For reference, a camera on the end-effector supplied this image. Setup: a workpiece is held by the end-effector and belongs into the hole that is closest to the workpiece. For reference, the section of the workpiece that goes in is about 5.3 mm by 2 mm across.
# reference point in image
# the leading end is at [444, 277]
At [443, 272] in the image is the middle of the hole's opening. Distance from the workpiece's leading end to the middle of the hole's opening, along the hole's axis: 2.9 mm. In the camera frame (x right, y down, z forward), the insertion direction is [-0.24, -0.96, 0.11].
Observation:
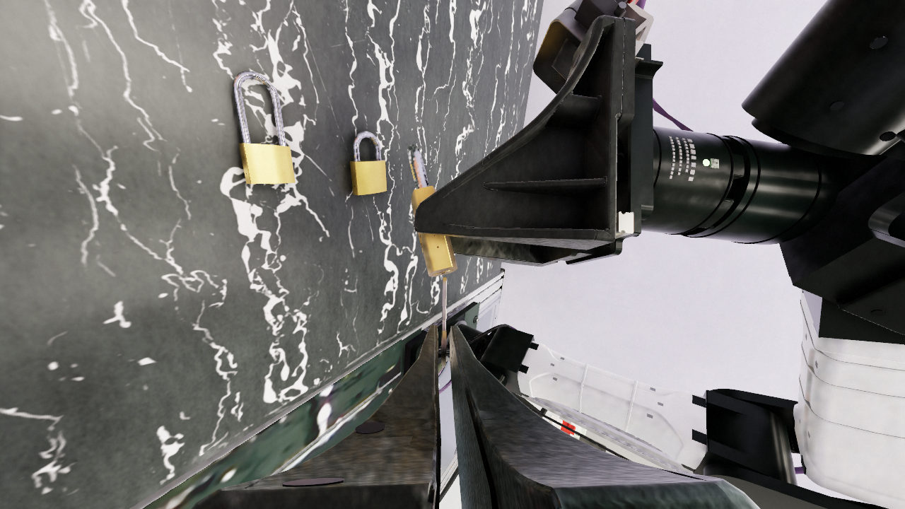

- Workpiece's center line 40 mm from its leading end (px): [443, 362]
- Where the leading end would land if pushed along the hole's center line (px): [443, 271]
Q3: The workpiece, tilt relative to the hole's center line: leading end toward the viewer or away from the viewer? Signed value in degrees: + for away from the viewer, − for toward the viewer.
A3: 3.3
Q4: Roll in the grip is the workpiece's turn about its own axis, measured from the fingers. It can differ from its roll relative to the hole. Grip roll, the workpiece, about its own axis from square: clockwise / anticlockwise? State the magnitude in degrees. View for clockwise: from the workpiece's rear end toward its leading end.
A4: Hard to tell from this view: probably between 10.0° clockwise and 34.0° anticlockwise. A closer look or another angle would help.
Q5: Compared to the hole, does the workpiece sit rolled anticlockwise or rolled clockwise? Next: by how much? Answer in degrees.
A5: Can't tell exactly from this view: probably between 14.0° clockwise and 30.0° anticlockwise. A closer look or another angle would help.
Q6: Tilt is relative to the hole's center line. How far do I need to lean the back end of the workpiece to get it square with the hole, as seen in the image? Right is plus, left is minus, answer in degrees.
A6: 14.8°
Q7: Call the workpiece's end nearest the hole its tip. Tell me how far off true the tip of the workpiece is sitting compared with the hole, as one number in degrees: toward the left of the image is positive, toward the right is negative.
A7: -14.8°
